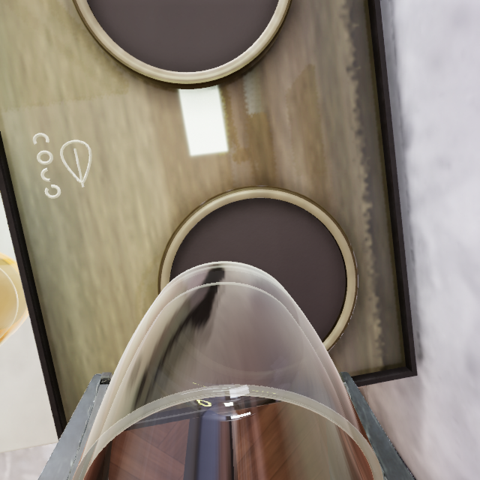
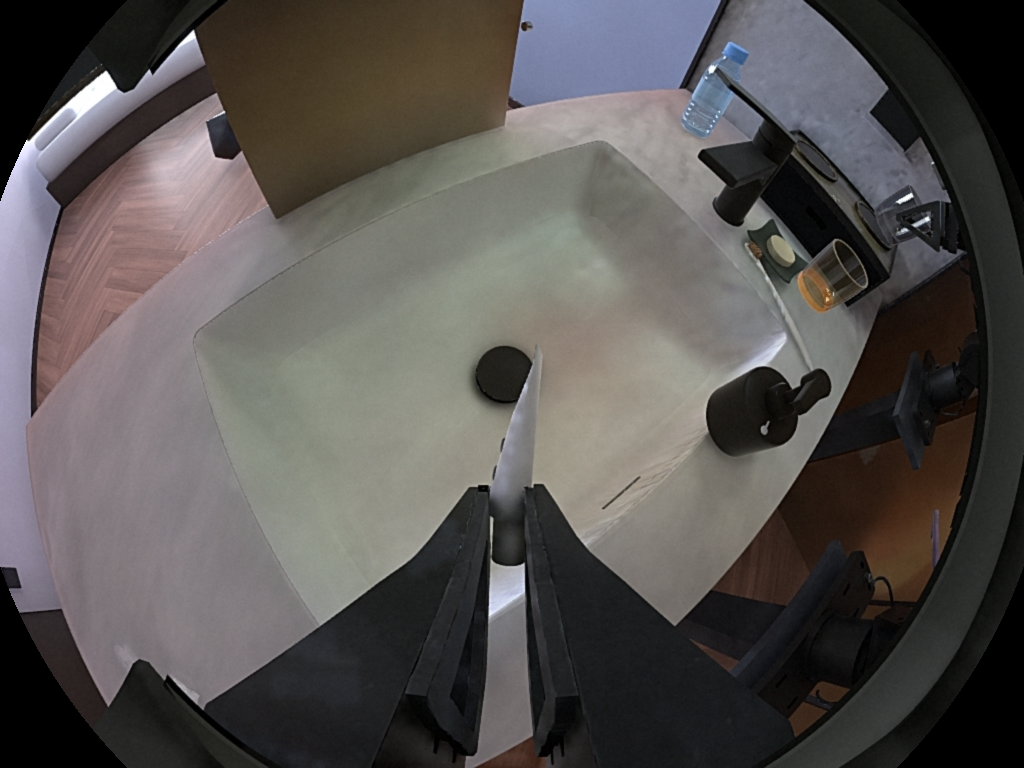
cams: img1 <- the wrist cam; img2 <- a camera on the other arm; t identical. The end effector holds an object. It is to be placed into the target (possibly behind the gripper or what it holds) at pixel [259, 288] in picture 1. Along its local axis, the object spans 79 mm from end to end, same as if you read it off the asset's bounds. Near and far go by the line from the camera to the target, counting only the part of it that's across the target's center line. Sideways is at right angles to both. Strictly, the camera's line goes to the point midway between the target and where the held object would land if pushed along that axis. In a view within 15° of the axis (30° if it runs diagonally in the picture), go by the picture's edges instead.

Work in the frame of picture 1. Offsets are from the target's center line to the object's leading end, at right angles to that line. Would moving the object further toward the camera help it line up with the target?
Yes
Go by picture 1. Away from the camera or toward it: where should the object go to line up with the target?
Toward it
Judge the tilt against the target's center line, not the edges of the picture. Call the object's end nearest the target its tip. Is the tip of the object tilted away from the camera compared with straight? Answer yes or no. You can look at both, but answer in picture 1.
no
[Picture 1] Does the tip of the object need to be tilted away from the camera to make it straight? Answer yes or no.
yes
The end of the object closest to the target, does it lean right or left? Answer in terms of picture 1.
It leans right.
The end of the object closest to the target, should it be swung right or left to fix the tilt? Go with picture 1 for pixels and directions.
It should be swung left.
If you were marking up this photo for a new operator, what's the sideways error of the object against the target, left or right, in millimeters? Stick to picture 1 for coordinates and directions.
Left, 19.2 mm
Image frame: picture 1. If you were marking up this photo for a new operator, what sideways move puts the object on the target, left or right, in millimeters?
Right, 19.2 mm
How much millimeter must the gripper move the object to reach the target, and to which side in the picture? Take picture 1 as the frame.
19.2 mm to the right
